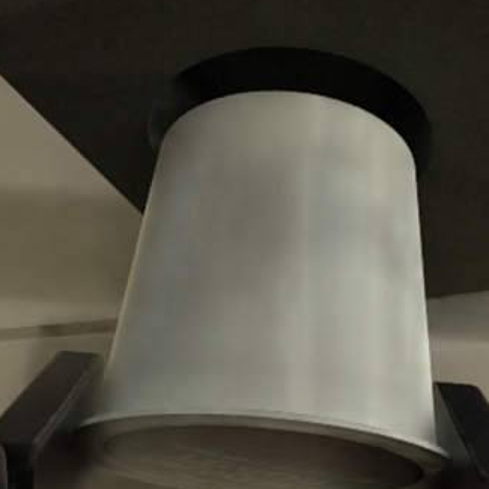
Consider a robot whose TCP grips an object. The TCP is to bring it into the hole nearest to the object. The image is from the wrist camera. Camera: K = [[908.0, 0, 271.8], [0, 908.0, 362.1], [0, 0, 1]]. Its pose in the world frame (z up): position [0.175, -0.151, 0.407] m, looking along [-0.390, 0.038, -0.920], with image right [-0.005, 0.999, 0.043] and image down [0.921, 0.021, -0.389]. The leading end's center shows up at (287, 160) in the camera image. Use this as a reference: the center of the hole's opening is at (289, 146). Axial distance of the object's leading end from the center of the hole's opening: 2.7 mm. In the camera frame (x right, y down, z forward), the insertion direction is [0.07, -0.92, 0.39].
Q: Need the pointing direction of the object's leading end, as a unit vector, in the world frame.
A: [-0.99, 0.07, 0.08]
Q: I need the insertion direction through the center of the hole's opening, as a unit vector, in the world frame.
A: [-1.00, 0.07, 0.00]
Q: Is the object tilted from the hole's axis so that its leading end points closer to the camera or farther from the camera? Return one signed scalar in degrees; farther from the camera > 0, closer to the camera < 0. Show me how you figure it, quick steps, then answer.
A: If it were straight, the object would be seen about 54° from end-on
It's seen about 59° from end-on
Its tail end leans 59 - 54 = 5° farther from the camera, so its leading end points closer to the camera
Answer: -5
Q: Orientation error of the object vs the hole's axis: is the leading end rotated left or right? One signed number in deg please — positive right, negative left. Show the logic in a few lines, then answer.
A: Leading end at (287, 160)
30 mm back along its center line: (271, 357)
If it were straight, that would be at (272, 350)
The difference has a component of 0.8 px left
At about 7.57 px/mm, that's 0.8 / 7.57 = 0.1 mm
Its tail end leans asin(0.1 / 30) = 0° that way
Answer: 0
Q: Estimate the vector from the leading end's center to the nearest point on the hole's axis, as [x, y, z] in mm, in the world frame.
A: [0.0, 0.2, -0.3]
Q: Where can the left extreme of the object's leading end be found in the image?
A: (162, 150)
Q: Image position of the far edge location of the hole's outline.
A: (283, 222)
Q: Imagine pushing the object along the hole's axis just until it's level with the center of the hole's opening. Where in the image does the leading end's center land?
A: (288, 145)
